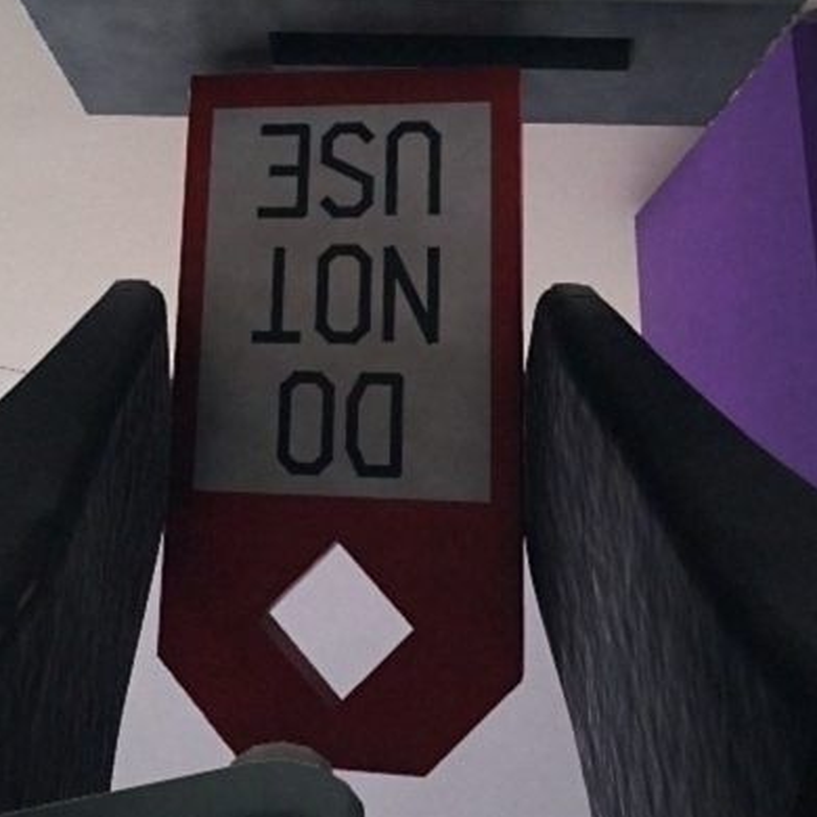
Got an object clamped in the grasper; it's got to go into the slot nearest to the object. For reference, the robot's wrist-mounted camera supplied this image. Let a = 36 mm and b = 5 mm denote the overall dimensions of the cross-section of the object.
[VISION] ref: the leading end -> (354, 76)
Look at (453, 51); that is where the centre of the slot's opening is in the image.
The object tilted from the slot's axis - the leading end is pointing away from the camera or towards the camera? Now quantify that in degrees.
7 degrees towards
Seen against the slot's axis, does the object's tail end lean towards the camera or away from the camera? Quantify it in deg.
7 degrees away
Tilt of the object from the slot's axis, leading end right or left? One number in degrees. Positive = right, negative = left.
1
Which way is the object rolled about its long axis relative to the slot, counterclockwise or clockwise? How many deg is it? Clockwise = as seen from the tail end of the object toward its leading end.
11 degrees counterclockwise
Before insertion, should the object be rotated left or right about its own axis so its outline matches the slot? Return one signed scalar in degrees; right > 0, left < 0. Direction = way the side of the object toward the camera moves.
11
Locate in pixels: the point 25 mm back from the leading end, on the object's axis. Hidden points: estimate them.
(348, 306)
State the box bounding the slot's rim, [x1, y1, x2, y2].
[267, 31, 646, 71]
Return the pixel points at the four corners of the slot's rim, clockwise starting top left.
(267, 31), (646, 38), (628, 71), (273, 64)
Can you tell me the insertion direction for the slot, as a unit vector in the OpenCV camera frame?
[0.02, -0.94, 0.33]
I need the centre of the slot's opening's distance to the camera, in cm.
13.0 cm
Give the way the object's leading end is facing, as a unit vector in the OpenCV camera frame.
[0.03, -0.98, 0.22]
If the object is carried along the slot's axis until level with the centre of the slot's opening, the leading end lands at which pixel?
(355, 56)
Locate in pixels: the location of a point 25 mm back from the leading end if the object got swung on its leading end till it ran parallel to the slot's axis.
(349, 301)
